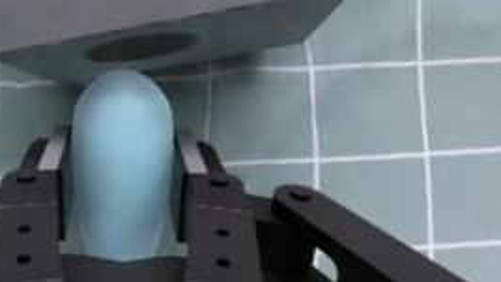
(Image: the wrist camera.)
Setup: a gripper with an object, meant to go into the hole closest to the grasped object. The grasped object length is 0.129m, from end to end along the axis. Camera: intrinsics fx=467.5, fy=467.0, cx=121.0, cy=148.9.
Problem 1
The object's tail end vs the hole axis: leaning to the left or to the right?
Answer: Left

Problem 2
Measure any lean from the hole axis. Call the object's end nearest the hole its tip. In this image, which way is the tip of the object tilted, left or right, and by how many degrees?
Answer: Right, 8 degrees

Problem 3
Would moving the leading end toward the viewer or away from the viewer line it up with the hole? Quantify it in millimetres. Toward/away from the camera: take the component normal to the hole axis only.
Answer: Unclear from this view: probably between 3 mm toward and 9 mm away. I'd look again from closer, or from another side.

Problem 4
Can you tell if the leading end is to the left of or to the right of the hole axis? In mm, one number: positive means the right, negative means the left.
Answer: -7

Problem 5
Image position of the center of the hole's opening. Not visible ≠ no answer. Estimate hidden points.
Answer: (141, 49)

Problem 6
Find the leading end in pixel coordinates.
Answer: (123, 70)

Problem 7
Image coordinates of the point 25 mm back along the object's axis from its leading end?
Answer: (122, 150)

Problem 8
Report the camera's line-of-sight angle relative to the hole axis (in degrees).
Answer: 78

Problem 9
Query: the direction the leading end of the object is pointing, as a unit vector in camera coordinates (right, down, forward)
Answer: [0.01, -1.00, 0.00]

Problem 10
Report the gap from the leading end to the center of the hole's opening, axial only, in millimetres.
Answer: 6

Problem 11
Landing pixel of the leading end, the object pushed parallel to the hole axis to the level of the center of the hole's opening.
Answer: (120, 50)

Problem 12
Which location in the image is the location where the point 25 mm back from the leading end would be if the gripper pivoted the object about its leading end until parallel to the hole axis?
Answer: (134, 149)

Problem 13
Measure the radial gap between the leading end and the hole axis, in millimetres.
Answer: 7
